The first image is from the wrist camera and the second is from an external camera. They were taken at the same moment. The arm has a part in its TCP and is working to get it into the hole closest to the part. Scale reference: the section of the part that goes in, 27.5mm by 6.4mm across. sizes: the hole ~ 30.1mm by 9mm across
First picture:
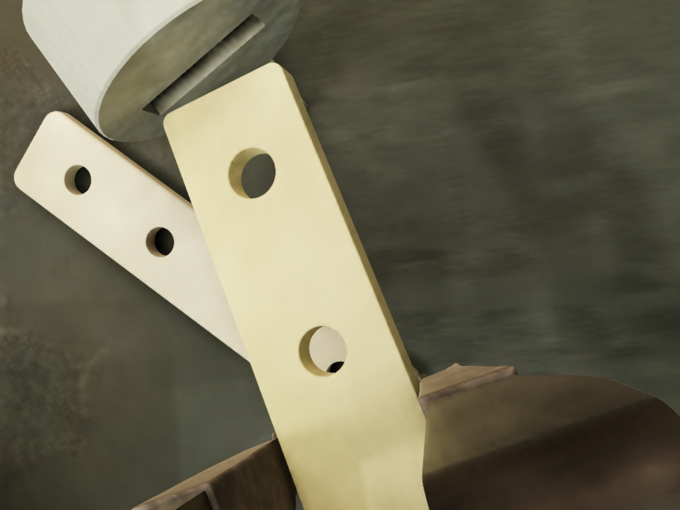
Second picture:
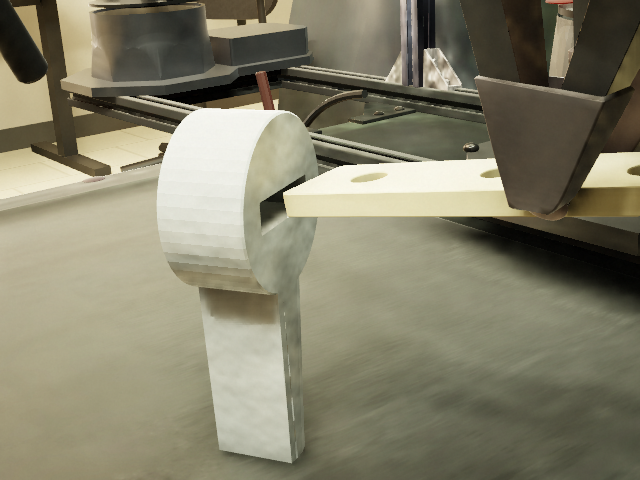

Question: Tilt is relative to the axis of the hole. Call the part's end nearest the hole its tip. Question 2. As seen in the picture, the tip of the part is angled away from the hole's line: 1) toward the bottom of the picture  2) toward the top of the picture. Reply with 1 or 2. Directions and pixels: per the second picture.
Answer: 1
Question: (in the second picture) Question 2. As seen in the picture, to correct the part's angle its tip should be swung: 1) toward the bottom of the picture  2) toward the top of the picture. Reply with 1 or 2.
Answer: 2
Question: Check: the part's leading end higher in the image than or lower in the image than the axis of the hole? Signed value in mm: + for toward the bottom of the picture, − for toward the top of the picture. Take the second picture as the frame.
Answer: -4.0
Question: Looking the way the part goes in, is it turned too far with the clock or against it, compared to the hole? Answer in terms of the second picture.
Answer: Against it
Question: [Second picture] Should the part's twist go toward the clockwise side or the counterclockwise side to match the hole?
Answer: clockwise
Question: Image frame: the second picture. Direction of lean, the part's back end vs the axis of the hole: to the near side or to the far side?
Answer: Near side
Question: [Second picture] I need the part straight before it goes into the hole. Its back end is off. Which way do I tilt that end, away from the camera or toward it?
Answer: Away from the camera.
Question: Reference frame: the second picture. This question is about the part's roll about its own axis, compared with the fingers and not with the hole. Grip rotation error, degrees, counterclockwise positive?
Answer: +3°
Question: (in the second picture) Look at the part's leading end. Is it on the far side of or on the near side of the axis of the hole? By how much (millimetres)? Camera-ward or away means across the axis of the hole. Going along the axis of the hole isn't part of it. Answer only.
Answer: Near side, 0.4 mm
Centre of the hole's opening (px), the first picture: (204,67)
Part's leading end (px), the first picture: (223,91)
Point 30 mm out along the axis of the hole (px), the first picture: (289,181)
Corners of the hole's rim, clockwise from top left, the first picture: (141,109), (252,13), (265,25), (160,115)
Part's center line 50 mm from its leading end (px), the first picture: (311,323)
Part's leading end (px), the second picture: (311,190)
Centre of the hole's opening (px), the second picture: (284,203)
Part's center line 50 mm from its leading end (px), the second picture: (477,186)
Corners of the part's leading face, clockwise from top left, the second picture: (279,194), (337,165), (341,187), (284,217)
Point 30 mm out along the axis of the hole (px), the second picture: (388,211)
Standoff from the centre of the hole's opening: 8.0 mm
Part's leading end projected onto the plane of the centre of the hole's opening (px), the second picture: (284,189)
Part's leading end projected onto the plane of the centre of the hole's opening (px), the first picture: (199,60)
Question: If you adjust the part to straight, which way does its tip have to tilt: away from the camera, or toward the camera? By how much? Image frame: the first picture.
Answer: Toward the camera, 6 degrees
